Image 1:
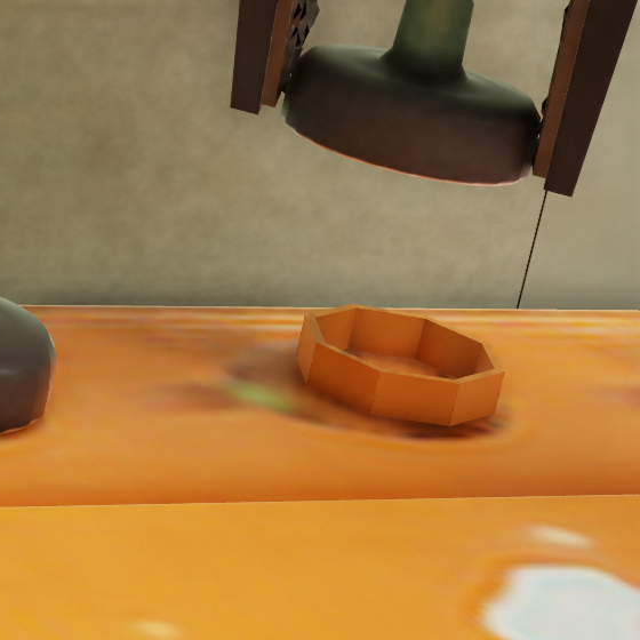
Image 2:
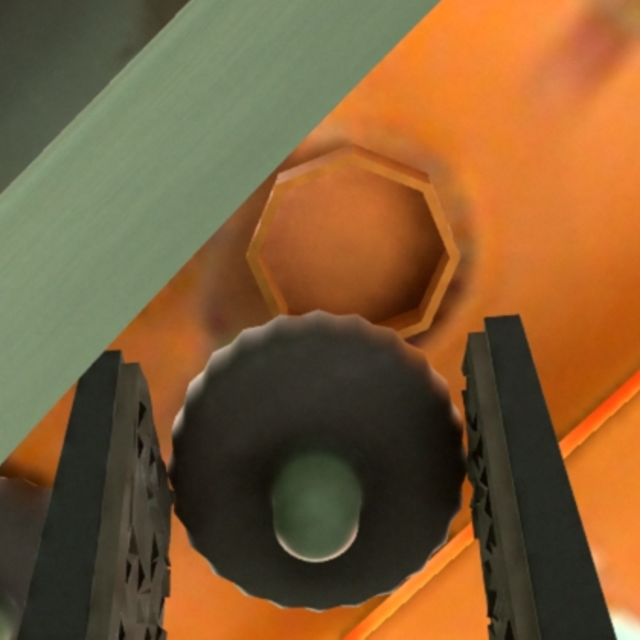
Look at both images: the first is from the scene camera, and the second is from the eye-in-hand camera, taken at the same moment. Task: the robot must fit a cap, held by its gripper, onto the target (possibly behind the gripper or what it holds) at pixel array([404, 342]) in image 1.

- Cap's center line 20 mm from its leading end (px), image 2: (316, 514)
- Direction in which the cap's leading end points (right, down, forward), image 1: [-0.21, 0.93, 0.30]
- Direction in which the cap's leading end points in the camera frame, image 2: [-0.05, -0.19, 0.98]
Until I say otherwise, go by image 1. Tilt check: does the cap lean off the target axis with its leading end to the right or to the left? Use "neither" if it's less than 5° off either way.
neither
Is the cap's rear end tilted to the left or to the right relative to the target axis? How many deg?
Right, 1°
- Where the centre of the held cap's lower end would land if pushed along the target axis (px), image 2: (324, 353)
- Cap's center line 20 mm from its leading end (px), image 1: (438, 10)
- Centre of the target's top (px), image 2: (353, 258)
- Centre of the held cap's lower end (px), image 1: (403, 148)
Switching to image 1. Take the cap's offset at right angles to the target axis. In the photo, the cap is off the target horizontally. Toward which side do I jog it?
The right side
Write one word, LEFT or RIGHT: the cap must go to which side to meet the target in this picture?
RIGHT
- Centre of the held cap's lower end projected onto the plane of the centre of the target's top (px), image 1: (353, 361)
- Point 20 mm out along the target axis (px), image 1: (434, 215)
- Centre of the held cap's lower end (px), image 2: (319, 448)
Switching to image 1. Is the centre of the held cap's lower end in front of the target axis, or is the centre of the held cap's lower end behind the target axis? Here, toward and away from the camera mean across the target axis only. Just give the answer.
In front
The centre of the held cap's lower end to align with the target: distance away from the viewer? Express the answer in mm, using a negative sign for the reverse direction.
13.6
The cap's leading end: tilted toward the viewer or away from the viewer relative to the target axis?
Toward
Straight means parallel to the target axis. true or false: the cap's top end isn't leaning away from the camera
false
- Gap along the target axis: 32.4 mm
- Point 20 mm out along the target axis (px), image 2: (353, 303)
